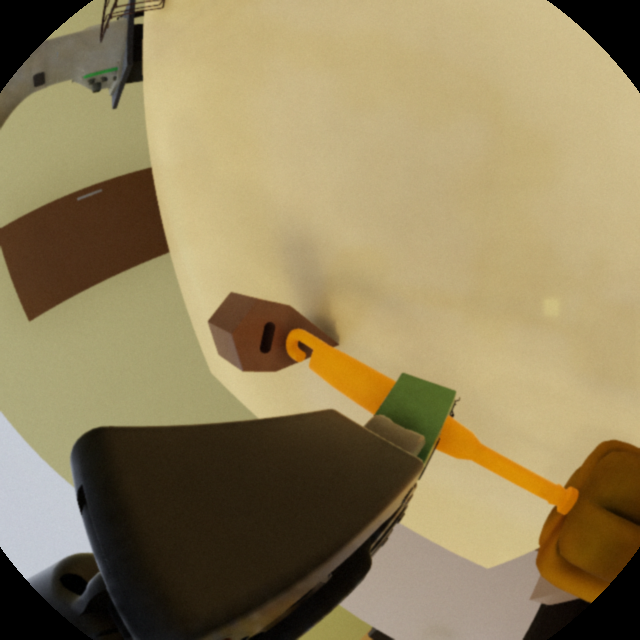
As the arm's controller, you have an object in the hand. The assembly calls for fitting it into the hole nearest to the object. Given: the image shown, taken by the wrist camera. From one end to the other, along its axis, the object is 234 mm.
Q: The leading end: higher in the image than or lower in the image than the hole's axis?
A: Higher
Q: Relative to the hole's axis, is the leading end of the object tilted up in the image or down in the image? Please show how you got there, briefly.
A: Leading end at (289, 337)
50 mm back along its center line: (353, 378)
If it were straight, that would be at (361, 364)
The difference has a component of 16.3 px down in the image
At about 2.25 px/mm, that's 16.3 / 2.25 = 7.2 mm
Its tail end leans asin(7.2 / 50) = 8° that way, so its leading end points up in the image
=> Up
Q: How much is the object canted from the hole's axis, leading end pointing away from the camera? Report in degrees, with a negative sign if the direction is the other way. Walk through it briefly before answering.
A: If it were straight, the object would be seen about 43° from end-on
It's seen about 42° from end-on
Its tail end leans 43 - 42 = 1° closer to the camera, so its leading end points farther from the camera
=> 1
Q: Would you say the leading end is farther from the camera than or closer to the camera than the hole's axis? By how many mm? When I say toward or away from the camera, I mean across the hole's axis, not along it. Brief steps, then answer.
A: Leading end at (289, 337), hole at (267, 337)
Gap along the axis ≈ 2.9 mm
Pushed straight in, it lands at (286, 336)
Its miss has a component of 16.7 px farther from the camera
Scale that way ≈ 1.37 px/mm
Offset = 16.7 / 1.37 = 12.2 mm
=> 12.2 mm farther
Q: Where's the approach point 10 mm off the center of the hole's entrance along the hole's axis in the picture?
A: (278, 342)
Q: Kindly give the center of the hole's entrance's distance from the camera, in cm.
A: 14.8 cm
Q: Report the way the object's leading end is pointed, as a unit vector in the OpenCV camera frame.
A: [-0.64, -0.32, 0.70]
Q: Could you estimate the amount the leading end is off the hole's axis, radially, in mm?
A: 12.9
